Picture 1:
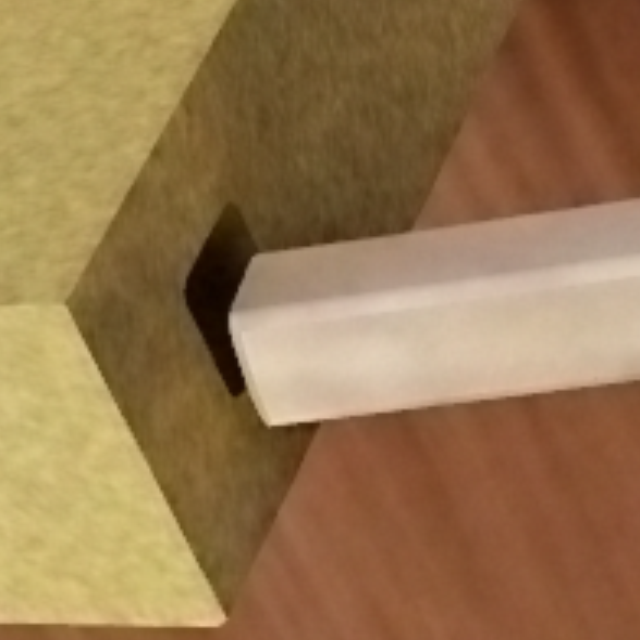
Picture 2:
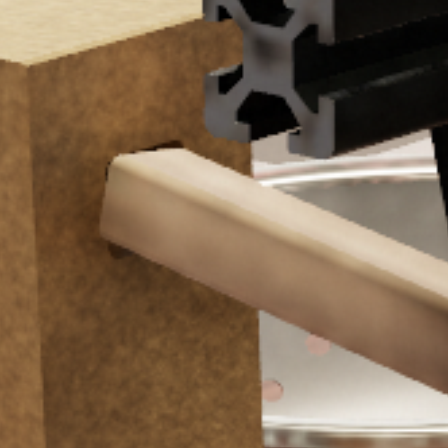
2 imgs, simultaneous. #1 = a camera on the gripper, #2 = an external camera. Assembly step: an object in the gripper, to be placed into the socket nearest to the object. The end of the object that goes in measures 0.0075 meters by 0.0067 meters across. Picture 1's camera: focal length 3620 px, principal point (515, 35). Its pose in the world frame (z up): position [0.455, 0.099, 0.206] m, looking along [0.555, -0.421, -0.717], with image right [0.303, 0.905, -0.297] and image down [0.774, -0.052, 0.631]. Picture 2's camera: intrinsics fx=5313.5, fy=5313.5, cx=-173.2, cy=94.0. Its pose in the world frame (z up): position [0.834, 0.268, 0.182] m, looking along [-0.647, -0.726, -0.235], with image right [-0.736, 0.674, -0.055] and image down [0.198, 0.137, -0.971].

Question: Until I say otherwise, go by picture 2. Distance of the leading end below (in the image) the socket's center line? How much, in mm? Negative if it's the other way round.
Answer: 0
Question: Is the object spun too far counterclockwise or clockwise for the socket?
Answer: Clockwise
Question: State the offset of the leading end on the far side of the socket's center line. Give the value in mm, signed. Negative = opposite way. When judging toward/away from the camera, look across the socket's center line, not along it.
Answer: -2
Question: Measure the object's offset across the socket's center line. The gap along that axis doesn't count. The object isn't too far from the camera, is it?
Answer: No, it isn't.
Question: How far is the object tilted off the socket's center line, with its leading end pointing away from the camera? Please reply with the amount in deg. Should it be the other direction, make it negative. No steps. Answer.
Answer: -3
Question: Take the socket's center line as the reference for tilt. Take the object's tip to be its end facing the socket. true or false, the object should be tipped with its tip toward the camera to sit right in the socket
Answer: false
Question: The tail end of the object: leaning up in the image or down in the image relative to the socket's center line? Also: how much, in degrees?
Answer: 9 degrees down
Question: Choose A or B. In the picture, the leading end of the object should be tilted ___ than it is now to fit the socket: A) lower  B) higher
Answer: A
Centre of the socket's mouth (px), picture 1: (233, 299)
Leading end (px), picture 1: (251, 341)
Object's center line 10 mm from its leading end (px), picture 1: (428, 318)
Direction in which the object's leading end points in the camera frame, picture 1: [-0.94, 0.14, 0.30]
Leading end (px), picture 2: (135, 190)
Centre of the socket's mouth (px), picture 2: (147, 199)
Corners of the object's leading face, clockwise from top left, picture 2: (106, 152), (178, 142), (164, 227), (93, 238)
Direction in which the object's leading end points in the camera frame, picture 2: [-0.67, -0.29, 0.69]
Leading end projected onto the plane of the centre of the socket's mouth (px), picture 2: (128, 188)
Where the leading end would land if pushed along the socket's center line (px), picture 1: (238, 341)
